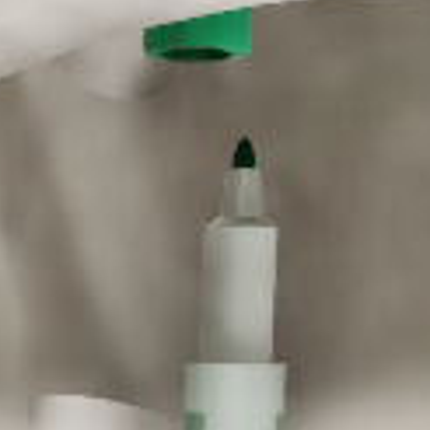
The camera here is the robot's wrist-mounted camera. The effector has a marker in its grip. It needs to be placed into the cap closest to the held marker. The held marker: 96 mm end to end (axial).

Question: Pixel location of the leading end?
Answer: [245, 137]
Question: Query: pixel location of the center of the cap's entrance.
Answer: [195, 54]
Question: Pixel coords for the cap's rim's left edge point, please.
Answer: [157, 54]
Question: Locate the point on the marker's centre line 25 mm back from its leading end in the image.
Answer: [233, 397]
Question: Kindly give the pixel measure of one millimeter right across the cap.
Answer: 10.6
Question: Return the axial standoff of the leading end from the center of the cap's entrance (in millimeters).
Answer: 7.4 mm
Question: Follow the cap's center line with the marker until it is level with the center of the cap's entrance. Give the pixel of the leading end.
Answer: [249, 57]
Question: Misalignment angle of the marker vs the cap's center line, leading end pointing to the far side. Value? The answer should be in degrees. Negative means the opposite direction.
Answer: -0.6
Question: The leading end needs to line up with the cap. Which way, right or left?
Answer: Left
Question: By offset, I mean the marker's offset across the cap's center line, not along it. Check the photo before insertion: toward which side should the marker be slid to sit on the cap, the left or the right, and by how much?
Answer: The left, 5.1 mm
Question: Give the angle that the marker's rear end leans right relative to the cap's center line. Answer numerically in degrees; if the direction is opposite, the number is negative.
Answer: 1.0
